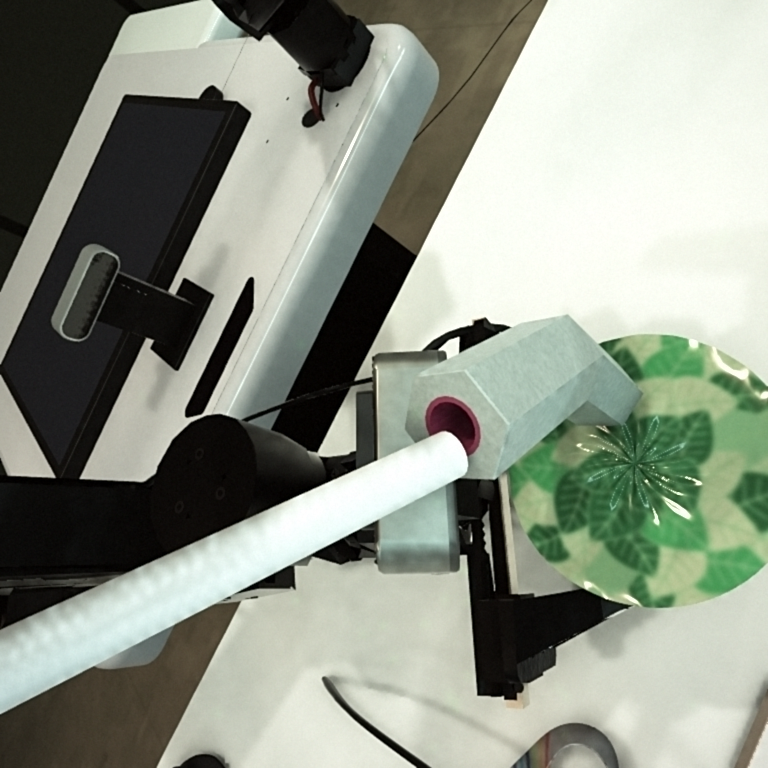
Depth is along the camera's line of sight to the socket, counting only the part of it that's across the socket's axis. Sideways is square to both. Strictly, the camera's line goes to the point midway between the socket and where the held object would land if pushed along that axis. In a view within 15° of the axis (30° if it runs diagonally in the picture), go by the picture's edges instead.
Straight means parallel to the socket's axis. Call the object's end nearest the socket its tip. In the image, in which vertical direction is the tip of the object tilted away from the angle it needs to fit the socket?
Down
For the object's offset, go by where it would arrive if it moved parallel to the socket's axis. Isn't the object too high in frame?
No
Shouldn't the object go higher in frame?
Yes
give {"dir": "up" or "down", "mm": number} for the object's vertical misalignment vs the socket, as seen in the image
{"dir": "down", "mm": 5}
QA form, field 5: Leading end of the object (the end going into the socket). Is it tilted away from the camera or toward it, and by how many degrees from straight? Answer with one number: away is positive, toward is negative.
-13°
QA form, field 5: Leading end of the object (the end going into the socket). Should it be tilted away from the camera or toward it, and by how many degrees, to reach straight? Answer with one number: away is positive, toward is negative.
13°
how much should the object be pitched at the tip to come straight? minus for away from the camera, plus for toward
-13°
